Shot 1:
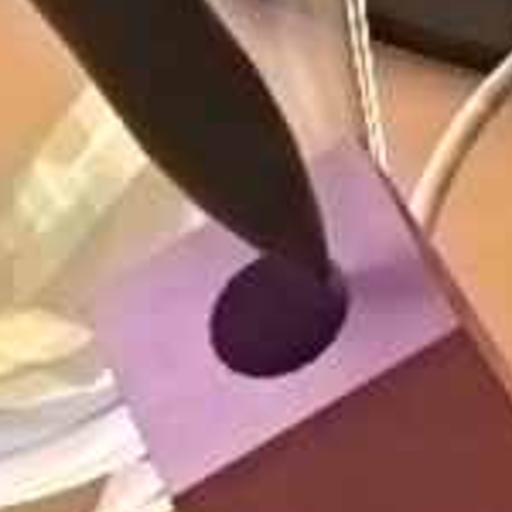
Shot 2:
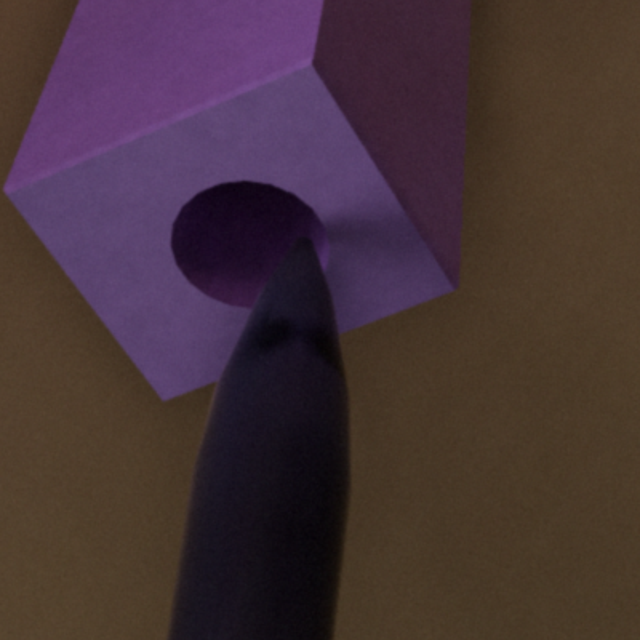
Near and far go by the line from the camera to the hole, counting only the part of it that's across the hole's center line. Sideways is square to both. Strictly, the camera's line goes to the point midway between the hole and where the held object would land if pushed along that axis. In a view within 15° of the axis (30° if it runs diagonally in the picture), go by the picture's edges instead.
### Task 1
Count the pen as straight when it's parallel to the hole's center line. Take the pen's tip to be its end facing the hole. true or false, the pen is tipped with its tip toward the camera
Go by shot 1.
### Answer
false
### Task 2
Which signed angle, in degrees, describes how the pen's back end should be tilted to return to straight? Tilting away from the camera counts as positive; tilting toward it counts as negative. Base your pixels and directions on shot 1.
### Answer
+2°
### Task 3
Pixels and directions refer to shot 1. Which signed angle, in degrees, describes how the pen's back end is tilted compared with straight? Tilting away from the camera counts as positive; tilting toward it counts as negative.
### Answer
-2°
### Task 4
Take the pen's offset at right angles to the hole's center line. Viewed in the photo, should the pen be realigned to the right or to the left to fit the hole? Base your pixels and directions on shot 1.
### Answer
Left
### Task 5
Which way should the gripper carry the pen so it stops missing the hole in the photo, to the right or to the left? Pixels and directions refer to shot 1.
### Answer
It should carry it to the left.
